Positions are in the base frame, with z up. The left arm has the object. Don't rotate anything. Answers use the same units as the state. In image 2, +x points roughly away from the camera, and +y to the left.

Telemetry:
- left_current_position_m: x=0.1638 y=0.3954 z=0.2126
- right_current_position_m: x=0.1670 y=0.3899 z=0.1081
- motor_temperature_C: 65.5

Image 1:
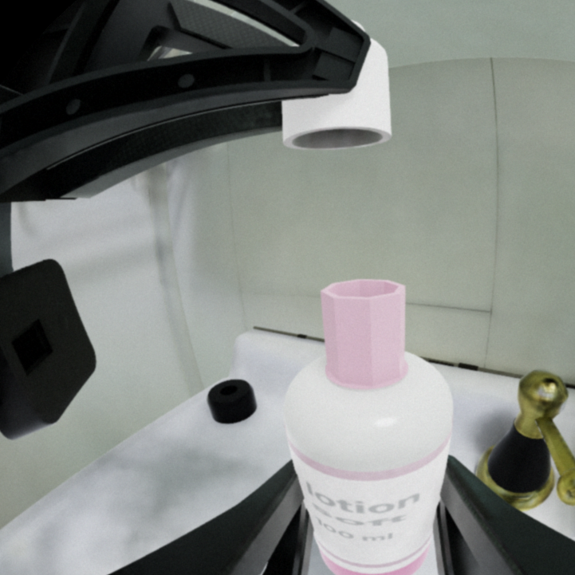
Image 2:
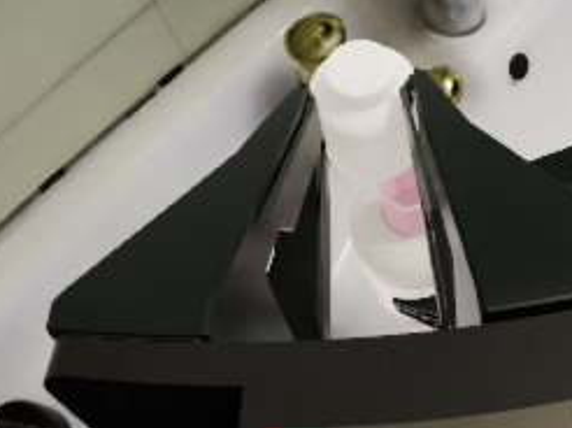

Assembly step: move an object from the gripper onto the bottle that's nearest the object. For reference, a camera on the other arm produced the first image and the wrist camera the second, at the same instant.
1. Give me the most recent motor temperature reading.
65.5 C
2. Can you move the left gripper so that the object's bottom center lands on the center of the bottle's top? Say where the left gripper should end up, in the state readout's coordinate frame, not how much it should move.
x=0.1661 y=0.3890 z=0.1791
